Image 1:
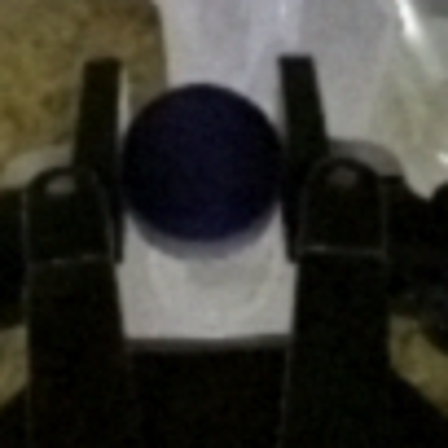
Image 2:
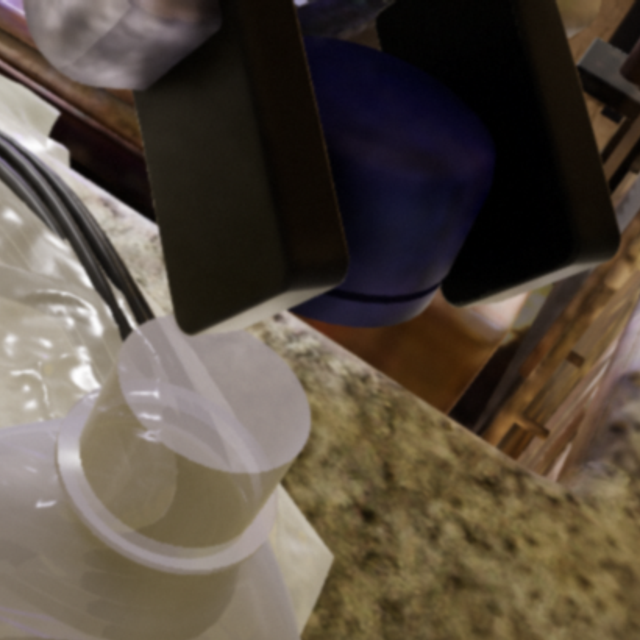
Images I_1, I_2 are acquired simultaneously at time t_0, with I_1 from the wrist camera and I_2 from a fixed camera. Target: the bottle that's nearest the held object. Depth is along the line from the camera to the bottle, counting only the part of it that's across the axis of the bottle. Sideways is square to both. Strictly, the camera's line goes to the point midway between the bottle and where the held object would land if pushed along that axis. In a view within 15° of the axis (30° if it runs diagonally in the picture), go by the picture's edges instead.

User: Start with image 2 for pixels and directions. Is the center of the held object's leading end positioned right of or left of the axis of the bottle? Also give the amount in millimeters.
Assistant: Right, 1 mm

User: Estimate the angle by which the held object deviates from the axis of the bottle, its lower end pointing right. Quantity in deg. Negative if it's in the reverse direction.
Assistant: 5

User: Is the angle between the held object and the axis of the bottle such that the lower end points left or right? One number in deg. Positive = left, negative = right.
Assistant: -5

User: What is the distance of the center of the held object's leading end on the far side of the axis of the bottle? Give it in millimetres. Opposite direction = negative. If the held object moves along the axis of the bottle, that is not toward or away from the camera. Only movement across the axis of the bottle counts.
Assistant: 2

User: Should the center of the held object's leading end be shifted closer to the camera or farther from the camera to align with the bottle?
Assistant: Closer

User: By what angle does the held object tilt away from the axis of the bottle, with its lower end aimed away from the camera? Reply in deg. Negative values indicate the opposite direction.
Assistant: -5

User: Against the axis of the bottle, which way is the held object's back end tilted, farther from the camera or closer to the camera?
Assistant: Farther
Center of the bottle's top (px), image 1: [214, 231]
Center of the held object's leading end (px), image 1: [202, 187]
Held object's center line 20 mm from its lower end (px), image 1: [200, 155]
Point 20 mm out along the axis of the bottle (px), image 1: [213, 197]
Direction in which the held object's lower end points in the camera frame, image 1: [-0.02, 0.32, 0.95]
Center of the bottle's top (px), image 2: [216, 388]
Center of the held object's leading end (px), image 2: [308, 241]
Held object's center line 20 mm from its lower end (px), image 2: [374, 88]
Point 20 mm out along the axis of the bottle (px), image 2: [276, 276]
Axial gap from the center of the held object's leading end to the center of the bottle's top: 25 mm
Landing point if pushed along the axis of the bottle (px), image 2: [229, 386]
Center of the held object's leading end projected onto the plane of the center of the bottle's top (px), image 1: [204, 232]

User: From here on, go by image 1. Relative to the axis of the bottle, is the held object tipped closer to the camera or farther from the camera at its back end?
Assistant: Closer
